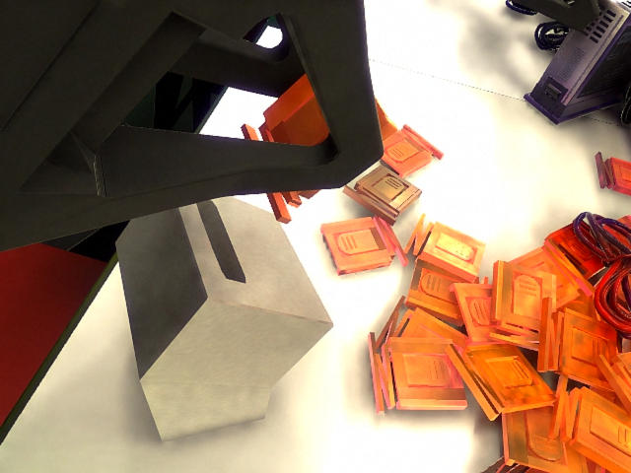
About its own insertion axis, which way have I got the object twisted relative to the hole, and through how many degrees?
Counterclockwise, through 8 degrees.
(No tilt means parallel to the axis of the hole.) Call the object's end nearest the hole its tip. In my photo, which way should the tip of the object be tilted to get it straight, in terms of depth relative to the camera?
Toward the camera
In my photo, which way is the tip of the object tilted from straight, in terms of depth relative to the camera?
Away from the camera
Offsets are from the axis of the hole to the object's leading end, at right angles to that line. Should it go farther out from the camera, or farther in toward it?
Farther out from the camera, 1 mm.
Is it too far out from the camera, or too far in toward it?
Too far in toward the camera, 1 mm.
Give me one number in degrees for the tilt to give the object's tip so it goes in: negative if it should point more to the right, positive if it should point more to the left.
-10°
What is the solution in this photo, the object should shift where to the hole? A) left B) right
B
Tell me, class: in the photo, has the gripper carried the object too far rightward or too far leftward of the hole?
It has carried it too far leftward.
